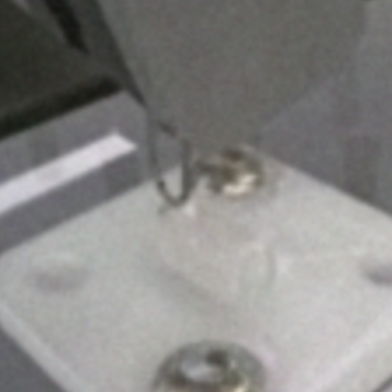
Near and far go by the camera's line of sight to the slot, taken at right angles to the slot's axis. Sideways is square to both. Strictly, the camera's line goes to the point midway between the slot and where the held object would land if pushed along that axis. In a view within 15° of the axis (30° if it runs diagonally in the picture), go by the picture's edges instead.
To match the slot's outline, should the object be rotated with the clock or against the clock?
against
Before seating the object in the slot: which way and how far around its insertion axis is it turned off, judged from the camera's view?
clockwise 9.3°
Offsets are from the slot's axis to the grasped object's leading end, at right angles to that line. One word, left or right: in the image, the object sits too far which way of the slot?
left
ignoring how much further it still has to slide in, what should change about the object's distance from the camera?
make it farther
